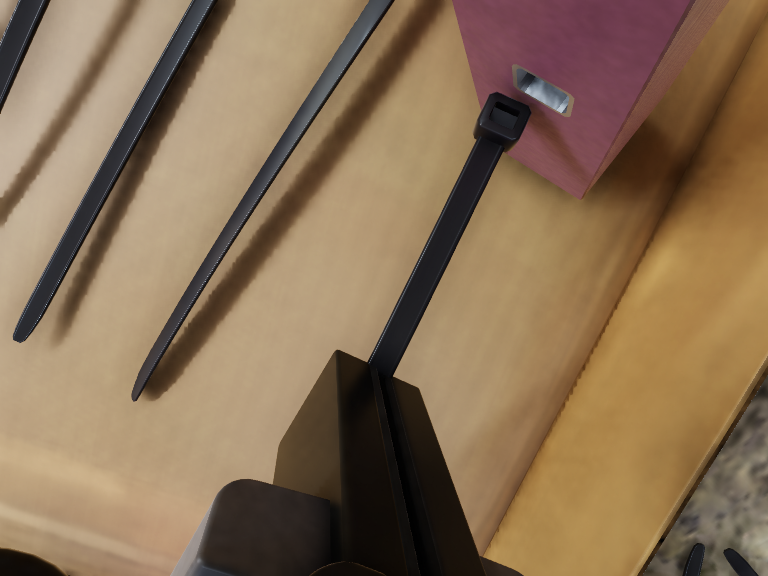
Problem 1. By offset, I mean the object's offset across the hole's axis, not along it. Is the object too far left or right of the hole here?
left

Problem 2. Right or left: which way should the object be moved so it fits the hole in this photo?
right

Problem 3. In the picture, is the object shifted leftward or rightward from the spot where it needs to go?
It's shifted leftward.

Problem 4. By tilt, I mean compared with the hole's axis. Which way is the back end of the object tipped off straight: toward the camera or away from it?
The back end is tipped toward the camera.

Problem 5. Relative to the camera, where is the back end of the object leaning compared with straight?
Toward the camera

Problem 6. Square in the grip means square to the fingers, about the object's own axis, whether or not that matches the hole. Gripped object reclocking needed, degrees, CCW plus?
-20°

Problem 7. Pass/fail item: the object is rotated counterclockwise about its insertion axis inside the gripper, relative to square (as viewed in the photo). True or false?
True

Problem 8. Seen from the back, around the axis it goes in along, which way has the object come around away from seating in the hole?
Clockwise

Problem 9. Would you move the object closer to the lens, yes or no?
Yes

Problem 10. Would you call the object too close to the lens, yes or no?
No

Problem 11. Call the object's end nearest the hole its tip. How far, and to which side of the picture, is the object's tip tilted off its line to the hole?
7° to the left
